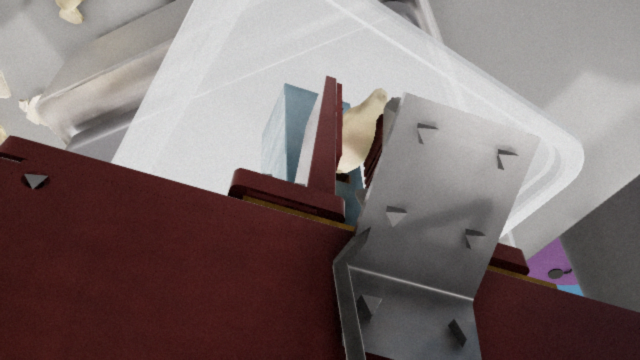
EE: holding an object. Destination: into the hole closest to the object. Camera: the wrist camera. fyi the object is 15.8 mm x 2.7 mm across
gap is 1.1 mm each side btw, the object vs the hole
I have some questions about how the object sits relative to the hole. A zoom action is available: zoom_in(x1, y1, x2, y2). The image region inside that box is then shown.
zoom_in(260, 20, 420, 180)
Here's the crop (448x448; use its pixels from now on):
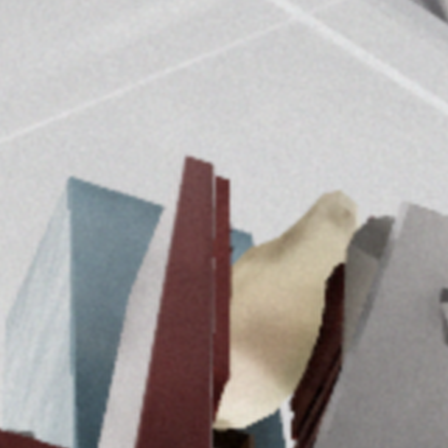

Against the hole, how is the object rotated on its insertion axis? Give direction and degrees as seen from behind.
Clockwise 5°

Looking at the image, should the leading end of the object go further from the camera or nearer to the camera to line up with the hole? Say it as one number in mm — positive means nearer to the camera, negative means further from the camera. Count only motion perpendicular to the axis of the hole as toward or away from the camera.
1.6

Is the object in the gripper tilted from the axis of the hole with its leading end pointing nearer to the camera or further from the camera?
Nearer

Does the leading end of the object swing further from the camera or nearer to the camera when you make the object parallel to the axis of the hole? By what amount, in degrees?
Further, 8 deg

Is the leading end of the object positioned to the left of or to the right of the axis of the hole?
Right

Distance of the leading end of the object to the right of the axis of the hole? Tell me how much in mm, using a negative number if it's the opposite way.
1.8

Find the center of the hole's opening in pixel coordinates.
(187, 428)

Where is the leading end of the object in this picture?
(208, 420)

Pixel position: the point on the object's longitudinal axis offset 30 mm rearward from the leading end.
(323, 231)

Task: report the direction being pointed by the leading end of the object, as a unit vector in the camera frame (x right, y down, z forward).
[-0.45, 0.74, 0.50]

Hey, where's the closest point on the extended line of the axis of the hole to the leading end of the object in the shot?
(192, 420)

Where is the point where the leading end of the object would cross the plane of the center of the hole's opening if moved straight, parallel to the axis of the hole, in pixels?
(203, 429)

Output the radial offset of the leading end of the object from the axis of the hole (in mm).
2.4 mm
